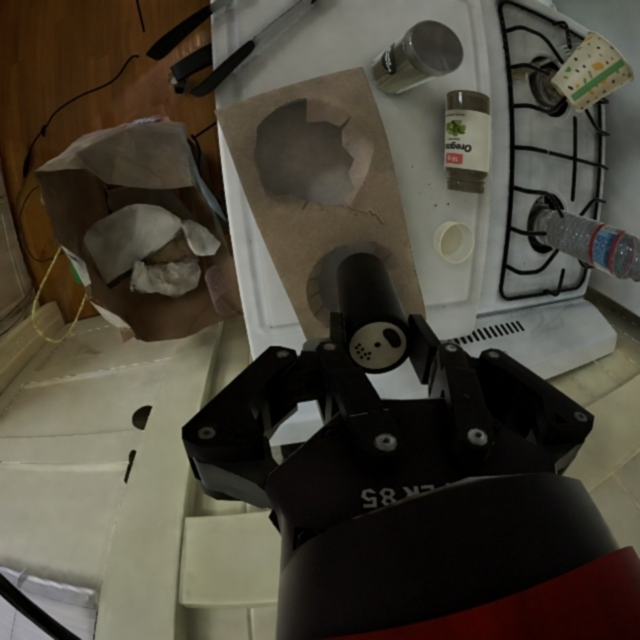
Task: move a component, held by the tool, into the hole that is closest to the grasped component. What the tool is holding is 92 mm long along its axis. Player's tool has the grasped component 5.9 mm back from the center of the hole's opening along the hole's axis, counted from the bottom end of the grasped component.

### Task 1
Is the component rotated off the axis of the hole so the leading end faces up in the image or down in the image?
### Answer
Up
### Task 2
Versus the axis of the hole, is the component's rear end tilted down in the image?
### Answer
Yes
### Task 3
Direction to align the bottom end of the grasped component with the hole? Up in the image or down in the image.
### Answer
Down
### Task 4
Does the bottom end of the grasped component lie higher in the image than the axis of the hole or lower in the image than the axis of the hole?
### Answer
Higher
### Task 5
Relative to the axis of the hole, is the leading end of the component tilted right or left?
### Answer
Right
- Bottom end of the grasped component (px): [361, 277]
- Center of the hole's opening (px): [358, 289]
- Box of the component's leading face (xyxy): [335, 252, 387, 300]
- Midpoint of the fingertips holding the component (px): [374, 329]
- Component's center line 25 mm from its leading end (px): [365, 291]
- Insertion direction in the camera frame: [-0.16, -0.46, 0.87]
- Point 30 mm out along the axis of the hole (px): [369, 305]
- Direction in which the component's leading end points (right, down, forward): [0.02, -0.51, 0.86]
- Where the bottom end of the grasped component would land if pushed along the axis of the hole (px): [359, 274]
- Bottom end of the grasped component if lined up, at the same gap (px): [360, 292]
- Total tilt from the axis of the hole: 11°
